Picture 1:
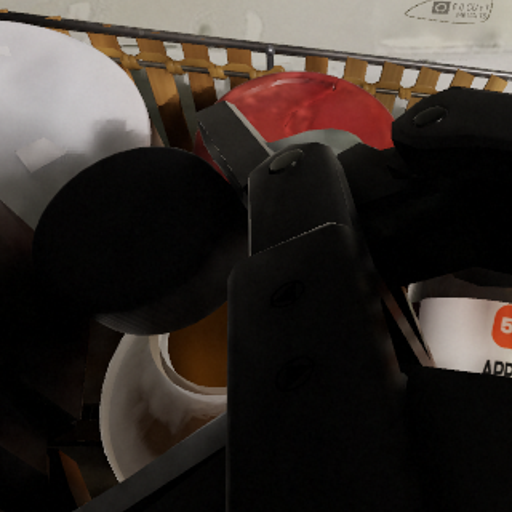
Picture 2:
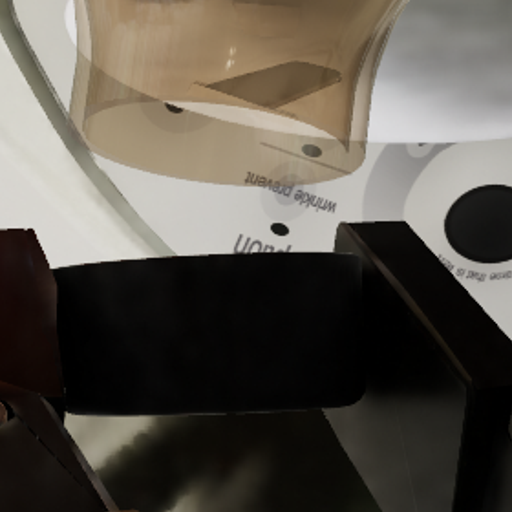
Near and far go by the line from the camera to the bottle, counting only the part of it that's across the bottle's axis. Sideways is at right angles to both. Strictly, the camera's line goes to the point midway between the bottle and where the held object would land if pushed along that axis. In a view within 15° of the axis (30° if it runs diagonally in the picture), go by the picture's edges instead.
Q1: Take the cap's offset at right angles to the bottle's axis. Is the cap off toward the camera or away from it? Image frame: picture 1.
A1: away

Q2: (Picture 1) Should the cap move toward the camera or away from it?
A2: toward

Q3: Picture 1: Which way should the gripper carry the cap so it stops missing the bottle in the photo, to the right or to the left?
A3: It should carry it to the right.

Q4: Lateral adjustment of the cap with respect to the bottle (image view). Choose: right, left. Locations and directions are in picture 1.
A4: Right

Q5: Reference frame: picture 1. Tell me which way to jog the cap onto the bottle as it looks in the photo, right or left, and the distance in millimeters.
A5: Right, 3.0 millimeters

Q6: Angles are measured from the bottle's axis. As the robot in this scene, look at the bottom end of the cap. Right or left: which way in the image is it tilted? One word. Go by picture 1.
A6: right
